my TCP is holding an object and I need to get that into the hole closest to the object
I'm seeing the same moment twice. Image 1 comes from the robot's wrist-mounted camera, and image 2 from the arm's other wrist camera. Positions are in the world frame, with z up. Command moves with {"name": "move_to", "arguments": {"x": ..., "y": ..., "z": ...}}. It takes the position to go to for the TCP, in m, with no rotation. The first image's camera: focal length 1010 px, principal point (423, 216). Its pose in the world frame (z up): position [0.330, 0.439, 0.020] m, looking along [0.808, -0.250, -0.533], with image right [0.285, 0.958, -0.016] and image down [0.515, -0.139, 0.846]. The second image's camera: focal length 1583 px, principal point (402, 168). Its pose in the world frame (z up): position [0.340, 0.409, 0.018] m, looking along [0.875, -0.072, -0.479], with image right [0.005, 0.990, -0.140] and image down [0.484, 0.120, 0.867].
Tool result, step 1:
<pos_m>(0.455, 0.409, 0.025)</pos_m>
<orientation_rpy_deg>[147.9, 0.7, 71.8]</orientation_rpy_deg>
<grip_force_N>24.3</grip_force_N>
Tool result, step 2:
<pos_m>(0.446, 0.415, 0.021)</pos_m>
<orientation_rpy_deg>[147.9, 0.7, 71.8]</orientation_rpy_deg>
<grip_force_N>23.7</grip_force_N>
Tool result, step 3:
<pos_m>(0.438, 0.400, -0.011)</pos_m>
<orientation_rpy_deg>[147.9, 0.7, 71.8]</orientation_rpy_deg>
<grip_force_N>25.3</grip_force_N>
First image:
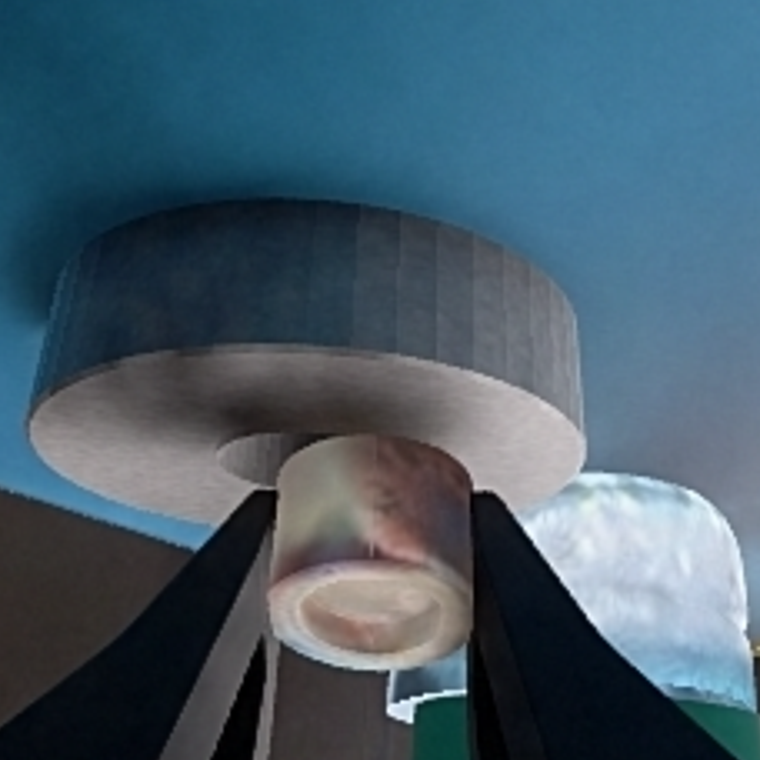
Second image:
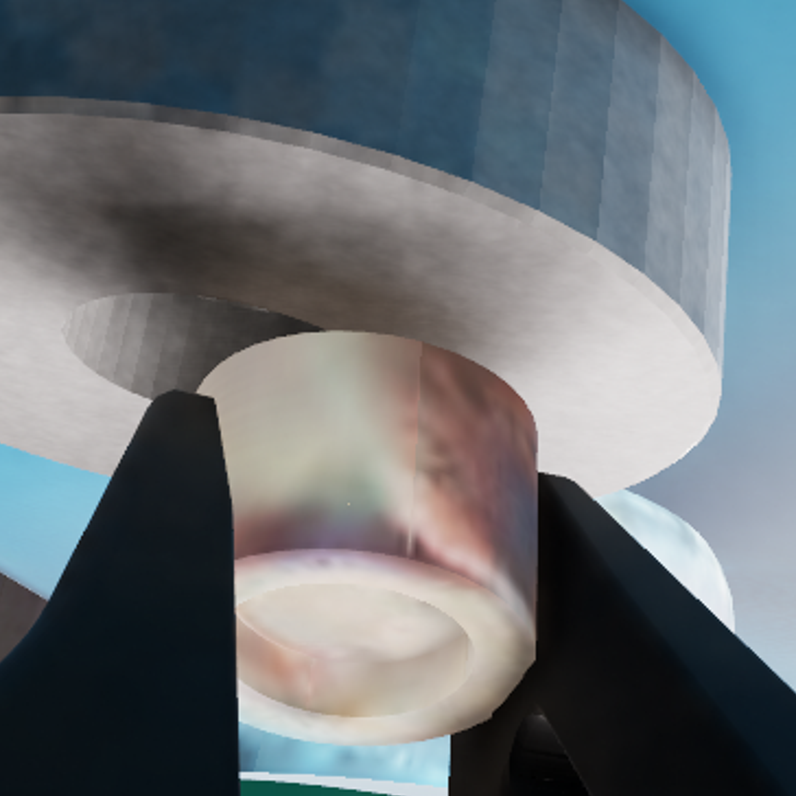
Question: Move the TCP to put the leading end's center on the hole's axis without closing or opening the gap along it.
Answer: {"name": "move_to", "arguments": {"x": 0.444, "y": 0.389, "z": -0.011}}
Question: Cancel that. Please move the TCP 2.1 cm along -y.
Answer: {"name": "move_to", "arguments": {"x": 0.438, "y": 0.379, "z": -0.011}}
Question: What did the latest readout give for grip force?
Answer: 25.3 N
